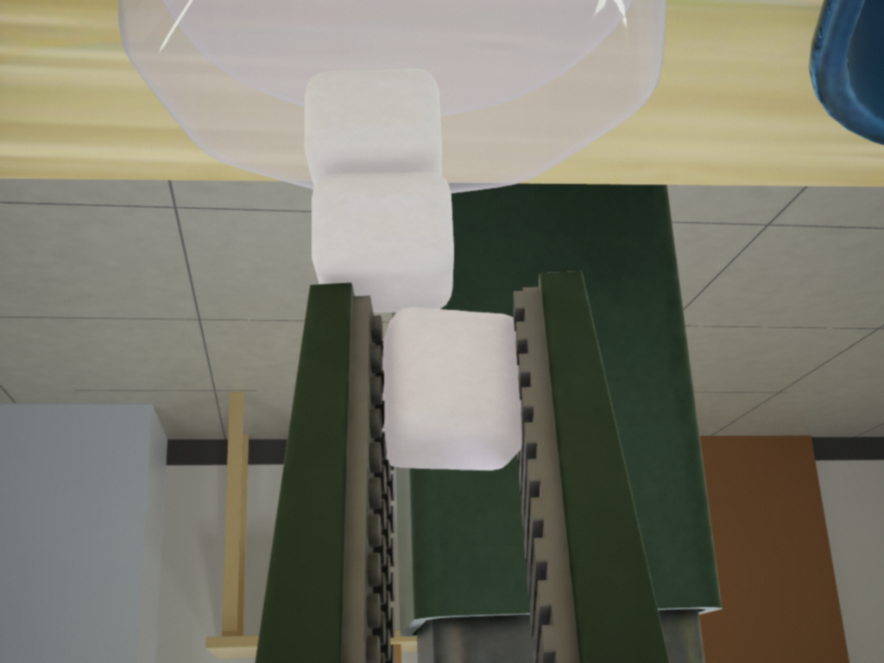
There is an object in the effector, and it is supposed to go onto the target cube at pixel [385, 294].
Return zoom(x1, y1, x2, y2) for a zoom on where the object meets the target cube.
zoom(310, 170, 700, 560)
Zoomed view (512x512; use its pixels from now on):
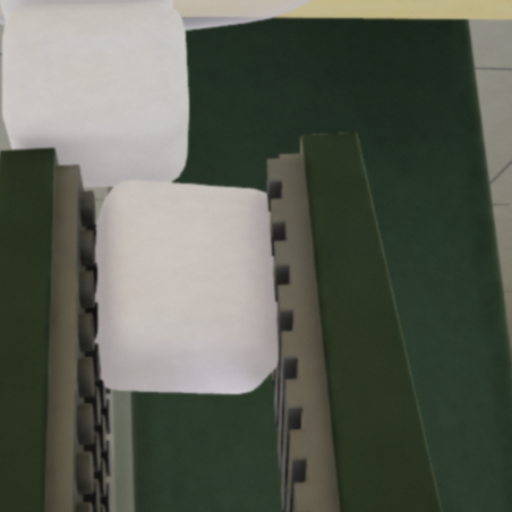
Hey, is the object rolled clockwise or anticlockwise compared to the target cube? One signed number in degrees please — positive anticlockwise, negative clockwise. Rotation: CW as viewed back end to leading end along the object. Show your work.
Across its leading end, its midline runs from (98, 201) to (266, 212)
Matched to the target cube, that would run from (97, 209) to (269, 204)
So it's rolled about 11° clockwise
Final answer: -11
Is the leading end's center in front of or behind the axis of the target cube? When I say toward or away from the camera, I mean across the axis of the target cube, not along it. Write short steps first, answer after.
Leading end at (183, 207), target cube at (99, 163)
Gap along the axis ≈ 3.4 mm
Pushed straight on, it lands at (182, 171)
Its miss has a component of 11.3 px away from the viewer
Scale that way ≈ 4.13 px/mm
Offset = 11.3 / 4.13 = 2.7 mm
Final answer: Behind
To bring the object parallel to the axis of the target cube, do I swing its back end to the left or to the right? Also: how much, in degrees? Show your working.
Leading end at (183, 207)
10 mm back along its center line: (187, 308)
If it were straight, that would be at (188, 313)
The difference has a component of 0.8 px to the left
At about 11.37 px/mm, that's 0.8 / 11.37 = 0.1 mm
Its back end leans asin(0.1 / 10) = 1° that way, so its leading end points to the right
Final answer: Right, 1 degree
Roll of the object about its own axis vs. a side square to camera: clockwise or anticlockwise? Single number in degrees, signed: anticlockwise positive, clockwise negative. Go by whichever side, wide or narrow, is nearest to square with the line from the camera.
-13
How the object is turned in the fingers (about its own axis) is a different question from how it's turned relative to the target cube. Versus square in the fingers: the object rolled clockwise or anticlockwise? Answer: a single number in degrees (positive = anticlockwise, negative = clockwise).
-14
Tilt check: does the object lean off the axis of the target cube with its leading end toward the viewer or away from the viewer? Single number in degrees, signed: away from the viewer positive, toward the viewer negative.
7
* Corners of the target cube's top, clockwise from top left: (7, 132), (184, 126), (180, 190), (23, 195)
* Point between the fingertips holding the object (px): (184, 249)
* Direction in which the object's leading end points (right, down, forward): [-0.03, -0.89, 0.46]
